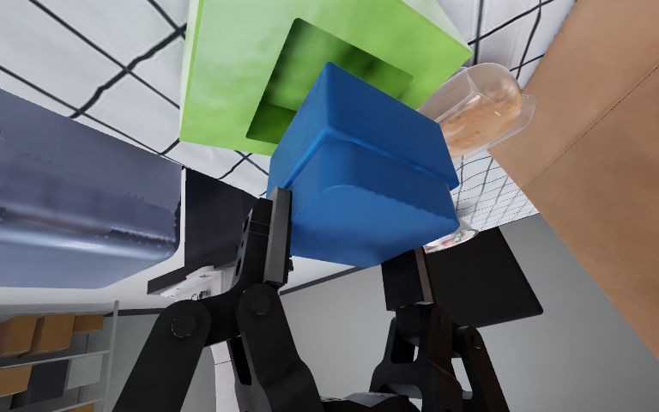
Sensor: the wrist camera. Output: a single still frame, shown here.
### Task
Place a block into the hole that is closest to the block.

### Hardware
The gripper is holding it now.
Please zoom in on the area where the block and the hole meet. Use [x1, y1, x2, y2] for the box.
[160, 0, 500, 340]
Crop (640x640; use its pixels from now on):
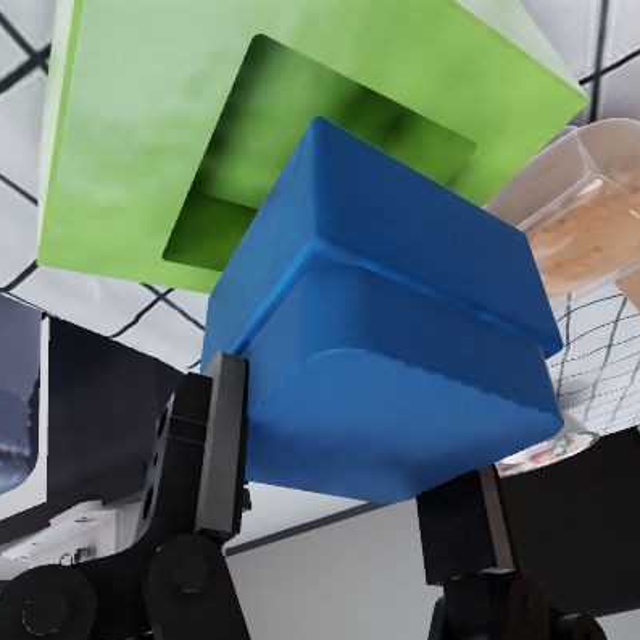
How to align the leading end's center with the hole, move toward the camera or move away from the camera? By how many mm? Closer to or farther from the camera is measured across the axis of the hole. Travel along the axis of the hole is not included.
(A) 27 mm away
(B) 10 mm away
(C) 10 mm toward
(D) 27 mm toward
C
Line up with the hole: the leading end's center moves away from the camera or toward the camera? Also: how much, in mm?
toward, 10 mm
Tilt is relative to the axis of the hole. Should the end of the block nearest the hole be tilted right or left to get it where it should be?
left
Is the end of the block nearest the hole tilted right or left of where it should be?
right
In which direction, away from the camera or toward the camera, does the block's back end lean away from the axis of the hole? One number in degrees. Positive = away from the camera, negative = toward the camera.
-8
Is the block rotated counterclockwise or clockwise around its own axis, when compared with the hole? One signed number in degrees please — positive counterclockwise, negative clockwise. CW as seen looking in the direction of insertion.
0
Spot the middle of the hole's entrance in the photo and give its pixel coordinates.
[313, 204]
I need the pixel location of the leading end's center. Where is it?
[356, 266]
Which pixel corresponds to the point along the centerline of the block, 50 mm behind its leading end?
[371, 430]
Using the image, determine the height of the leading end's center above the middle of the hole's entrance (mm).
17 mm
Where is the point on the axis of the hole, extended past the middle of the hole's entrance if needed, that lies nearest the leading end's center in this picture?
[327, 251]
